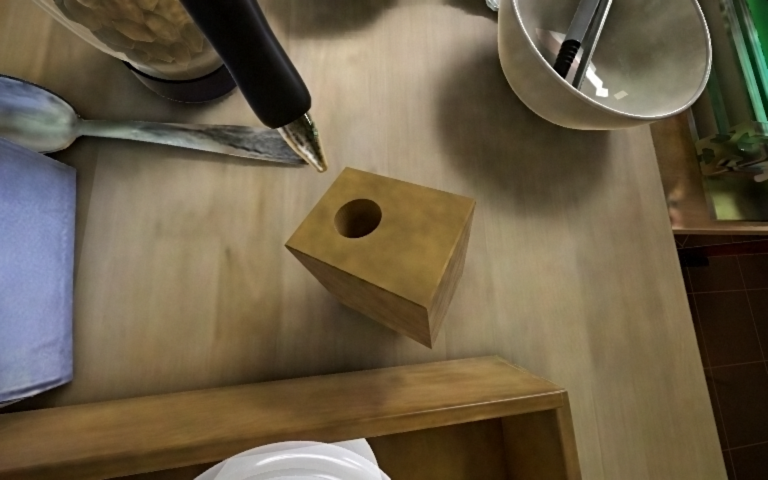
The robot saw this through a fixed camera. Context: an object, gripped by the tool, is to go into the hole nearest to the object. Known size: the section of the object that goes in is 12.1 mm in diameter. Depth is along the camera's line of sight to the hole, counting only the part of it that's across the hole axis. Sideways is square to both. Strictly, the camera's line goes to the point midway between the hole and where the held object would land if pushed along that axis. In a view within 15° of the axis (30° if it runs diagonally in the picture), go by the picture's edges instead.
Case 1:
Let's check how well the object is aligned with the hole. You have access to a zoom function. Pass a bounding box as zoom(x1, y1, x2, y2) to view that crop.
zoom(180, 10, 510, 340)
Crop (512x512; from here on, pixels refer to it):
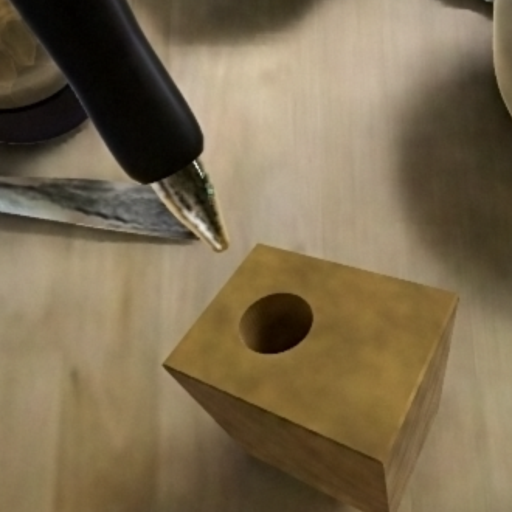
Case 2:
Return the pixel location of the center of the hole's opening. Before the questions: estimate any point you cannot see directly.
(275, 322)
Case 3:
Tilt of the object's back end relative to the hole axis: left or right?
left
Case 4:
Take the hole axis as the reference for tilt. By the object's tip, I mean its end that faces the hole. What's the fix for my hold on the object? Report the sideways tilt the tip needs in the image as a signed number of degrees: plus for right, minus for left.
-6°
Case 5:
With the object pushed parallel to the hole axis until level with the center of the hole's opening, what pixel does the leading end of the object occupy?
(260, 324)
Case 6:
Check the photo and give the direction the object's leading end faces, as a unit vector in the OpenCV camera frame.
[0.35, 0.65, 0.67]
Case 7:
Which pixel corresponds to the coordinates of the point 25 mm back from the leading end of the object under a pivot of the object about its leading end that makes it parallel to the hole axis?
(140, 78)
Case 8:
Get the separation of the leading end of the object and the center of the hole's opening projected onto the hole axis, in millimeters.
20.7 mm
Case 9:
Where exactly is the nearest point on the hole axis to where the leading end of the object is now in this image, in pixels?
(242, 245)
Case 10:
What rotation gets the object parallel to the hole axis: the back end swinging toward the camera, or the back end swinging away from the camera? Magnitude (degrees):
toward, 14°
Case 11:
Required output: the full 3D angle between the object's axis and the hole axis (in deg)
15°
